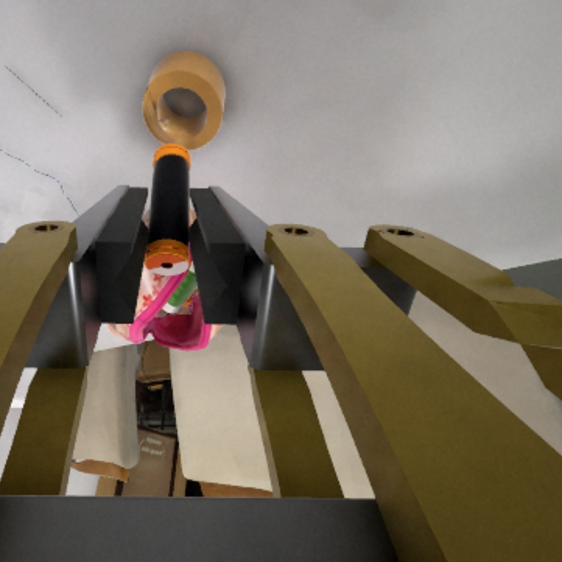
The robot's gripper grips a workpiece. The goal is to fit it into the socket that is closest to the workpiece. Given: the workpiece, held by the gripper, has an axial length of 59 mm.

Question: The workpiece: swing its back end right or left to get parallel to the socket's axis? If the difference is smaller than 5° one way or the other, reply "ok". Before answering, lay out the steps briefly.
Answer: Leading end at [172, 157]
50 mm back along its center line: [167, 247]
If it were straight, that would be at [151, 239]
The difference has a component of 17.9 px right
At about 2.54 px/mm, that's 17.9 / 2.54 = 7.0 mm
Its back end leans asin(7.0 / 50) = 8° that way, so its leading end points left
=> left
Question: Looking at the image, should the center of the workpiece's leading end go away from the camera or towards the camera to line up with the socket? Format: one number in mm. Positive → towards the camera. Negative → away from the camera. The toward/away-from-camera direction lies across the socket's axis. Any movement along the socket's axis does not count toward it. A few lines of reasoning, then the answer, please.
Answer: Leading end at [172, 157], socket at [181, 114]
Gap along the axis ≈ 36.1 mm
Pushed straight in, it lands at [182, 115]
Its miss has a component of 0.1 px away from the camera
Scale that way ≈ 1.75 px/mm
Offset = 0.1 / 1.75 = 0.1 mm
=> 0.1
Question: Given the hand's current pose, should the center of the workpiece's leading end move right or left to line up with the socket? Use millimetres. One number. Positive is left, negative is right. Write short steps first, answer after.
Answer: Leading end at [172, 157], socket at [181, 114]
Gap along the axis ≈ 36.1 mm
Pushed straight in, it lands at [182, 115]
Its miss has a component of 1.2 px right
Scale that way ≈ 1.88 px/mm
Offset = 1.2 / 1.88 = 0.6 mm
=> 0.6
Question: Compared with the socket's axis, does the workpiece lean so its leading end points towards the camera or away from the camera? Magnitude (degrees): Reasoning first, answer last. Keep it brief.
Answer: If it were straight, the workpiece would be seen about 38° from end-on
It's seen about 42° from end-on
Its back end leans 42 - 38 = 4° away from the camera, so its leading end points towards the camera
=> 4° towards
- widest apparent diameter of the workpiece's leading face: 37 px
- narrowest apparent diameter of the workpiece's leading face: 29 px
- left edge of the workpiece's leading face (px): [153, 154]
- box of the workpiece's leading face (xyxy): [153, 142, 190, 171]
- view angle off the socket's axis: 32°
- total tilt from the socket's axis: 9°
